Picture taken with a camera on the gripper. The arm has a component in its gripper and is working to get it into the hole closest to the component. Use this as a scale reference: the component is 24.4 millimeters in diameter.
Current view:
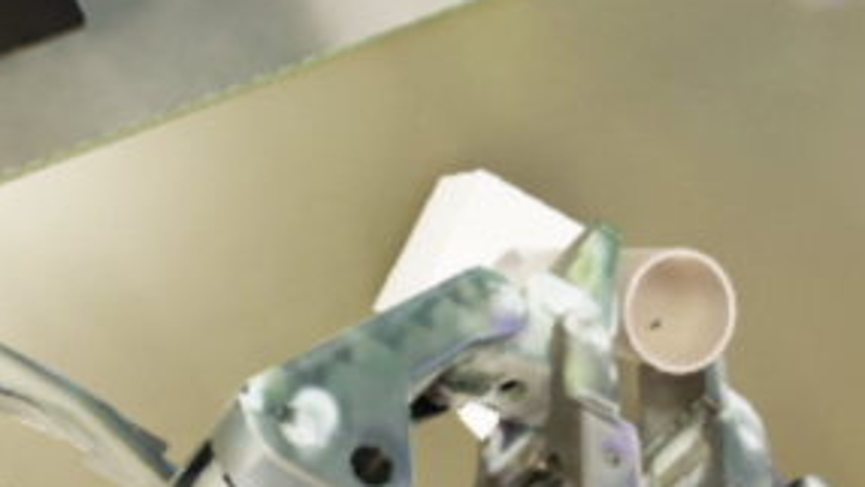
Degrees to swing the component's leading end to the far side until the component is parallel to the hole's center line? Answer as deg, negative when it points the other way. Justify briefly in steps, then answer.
Leading end at [552, 290]
50 mm back along its center line: [612, 299]
If it were straight, that would be at [633, 302]
The difference has a component of 20.9 px to the near side
At about 3.65 px/mm, that's 20.9 / 3.65 = 5.7 mm
Its tail end leans asin(5.7 / 50) = 7° that way, so its leading end points to the far side
=> -7

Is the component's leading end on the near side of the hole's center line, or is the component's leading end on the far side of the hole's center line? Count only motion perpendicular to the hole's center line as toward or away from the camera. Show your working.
Leading end at [552, 290], hole at [523, 286]
Gap along the axis ≈ 30.4 mm
Pushed straight in, it lands at [515, 284]
Its miss has a component of 8.3 px to the near side
Scale that way ≈ 2.87 px/mm
Offset = 8.3 / 2.87 = 2.9 mm
=> near side

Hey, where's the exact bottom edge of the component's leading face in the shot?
[545, 332]

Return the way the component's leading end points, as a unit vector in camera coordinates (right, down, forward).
[-0.34, 0.11, 0.93]

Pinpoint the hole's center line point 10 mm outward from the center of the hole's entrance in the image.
[535, 288]

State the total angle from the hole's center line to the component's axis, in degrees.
7
